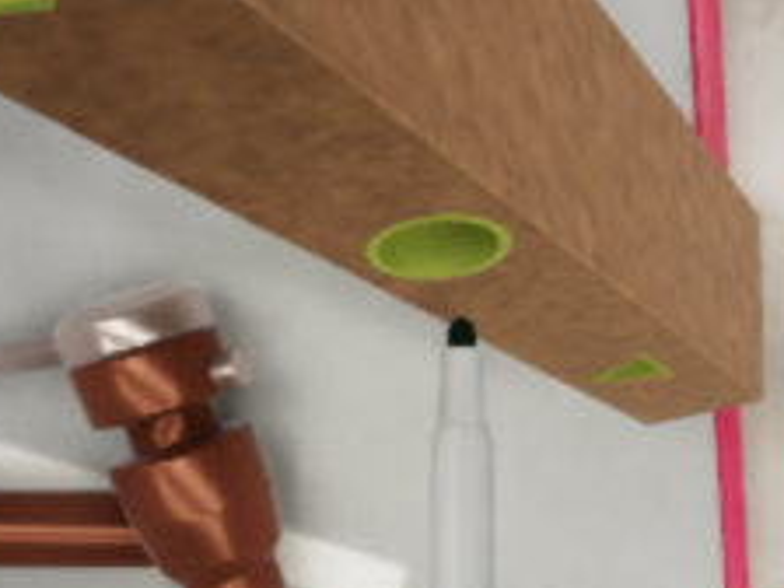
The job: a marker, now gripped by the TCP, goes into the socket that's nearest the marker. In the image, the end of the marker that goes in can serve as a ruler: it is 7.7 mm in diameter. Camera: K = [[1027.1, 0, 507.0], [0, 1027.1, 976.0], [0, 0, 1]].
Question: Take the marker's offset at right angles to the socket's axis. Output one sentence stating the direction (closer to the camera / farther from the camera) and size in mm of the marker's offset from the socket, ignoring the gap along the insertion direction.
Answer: The marker is 7.4 mm farther from the camera.

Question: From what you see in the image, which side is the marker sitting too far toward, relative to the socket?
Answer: The right

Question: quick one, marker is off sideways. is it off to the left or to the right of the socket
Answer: to the right

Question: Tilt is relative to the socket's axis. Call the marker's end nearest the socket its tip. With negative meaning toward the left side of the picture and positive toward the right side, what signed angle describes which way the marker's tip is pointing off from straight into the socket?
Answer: +5°

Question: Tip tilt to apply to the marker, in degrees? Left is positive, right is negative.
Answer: +5°

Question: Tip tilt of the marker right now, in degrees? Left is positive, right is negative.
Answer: -5°
